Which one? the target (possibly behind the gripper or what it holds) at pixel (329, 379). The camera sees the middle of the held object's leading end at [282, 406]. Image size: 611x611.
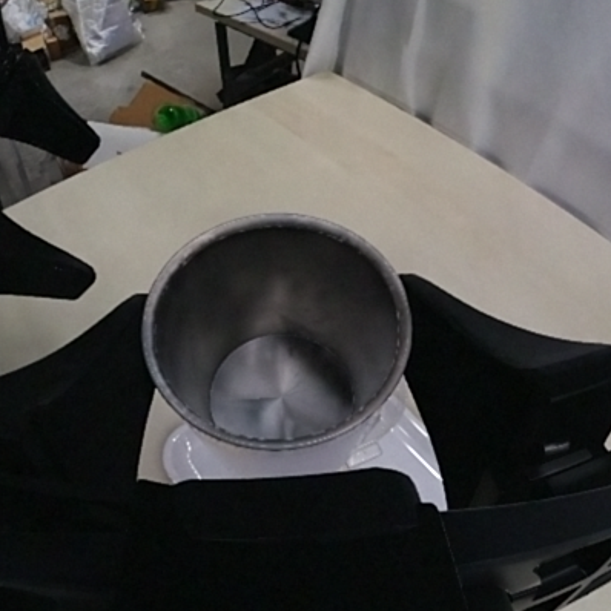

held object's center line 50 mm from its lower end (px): [279, 360]
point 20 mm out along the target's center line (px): [334, 362]
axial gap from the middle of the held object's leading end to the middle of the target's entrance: 33.7 mm
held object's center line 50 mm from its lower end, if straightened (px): [287, 353]
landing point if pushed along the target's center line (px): [280, 429]

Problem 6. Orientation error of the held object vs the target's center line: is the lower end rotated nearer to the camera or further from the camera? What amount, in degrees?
further, 3.3 degrees

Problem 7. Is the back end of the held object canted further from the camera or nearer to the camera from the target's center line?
nearer

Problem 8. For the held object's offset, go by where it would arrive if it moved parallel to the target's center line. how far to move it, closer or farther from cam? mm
farther, 31.8 mm

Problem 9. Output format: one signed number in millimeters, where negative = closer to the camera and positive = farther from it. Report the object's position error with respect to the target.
-31.8

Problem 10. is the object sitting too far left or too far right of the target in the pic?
too far left

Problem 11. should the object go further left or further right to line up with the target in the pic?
further right

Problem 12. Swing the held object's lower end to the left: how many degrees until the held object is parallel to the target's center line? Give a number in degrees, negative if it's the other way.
+2.4

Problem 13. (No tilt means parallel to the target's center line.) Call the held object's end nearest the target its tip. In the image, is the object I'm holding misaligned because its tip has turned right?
Yes
